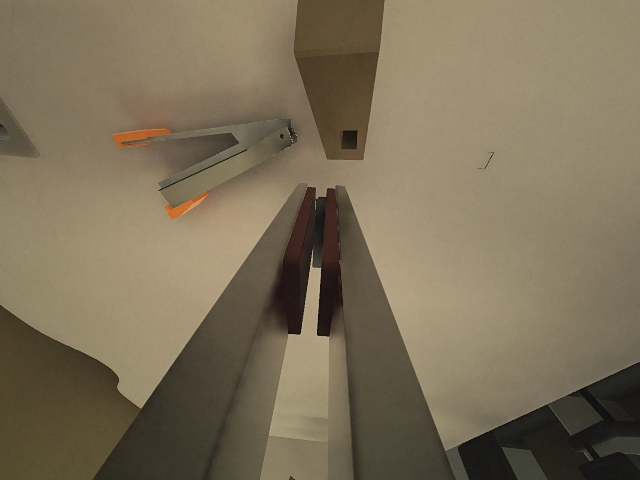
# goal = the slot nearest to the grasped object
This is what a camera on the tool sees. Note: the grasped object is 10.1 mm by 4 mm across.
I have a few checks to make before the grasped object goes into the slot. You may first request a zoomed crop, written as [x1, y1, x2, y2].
[210, 80, 450, 320]
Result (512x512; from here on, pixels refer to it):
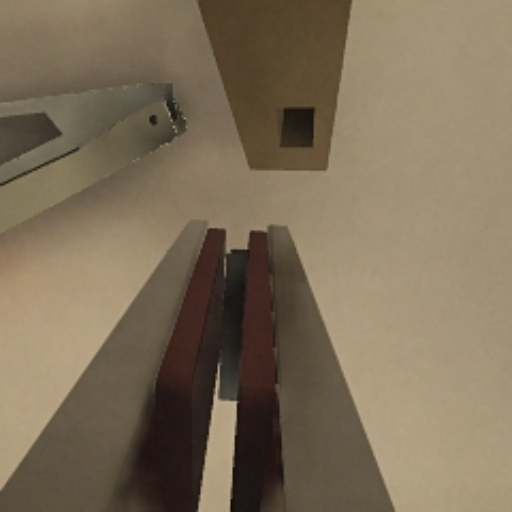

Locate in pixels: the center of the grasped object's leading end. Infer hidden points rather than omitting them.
(239, 251)

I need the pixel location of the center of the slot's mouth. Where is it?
(295, 129)

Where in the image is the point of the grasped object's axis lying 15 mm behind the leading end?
(234, 334)

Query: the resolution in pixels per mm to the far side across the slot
3.5

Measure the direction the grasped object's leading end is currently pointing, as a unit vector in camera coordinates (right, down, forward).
[0.06, -0.95, -0.29]

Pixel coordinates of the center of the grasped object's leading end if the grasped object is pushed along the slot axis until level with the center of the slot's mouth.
(248, 154)

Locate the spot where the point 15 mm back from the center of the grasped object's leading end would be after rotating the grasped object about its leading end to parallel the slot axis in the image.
(231, 337)

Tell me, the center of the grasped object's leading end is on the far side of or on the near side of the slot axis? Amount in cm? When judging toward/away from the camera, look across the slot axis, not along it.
0.9 cm to the far side

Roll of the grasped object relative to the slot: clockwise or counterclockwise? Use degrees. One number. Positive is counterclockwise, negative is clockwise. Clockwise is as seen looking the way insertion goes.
-9

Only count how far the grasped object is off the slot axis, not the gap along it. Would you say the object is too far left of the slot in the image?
Yes

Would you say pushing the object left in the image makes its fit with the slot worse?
Yes

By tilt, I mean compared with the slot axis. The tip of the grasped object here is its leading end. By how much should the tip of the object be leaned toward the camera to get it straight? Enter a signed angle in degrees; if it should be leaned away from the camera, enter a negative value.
-16°

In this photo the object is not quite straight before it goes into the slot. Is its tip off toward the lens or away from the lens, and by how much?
Toward the lens, 16°

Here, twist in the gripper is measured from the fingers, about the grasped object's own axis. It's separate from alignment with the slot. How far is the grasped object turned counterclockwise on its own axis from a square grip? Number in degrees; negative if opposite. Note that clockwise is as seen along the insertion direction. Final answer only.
0
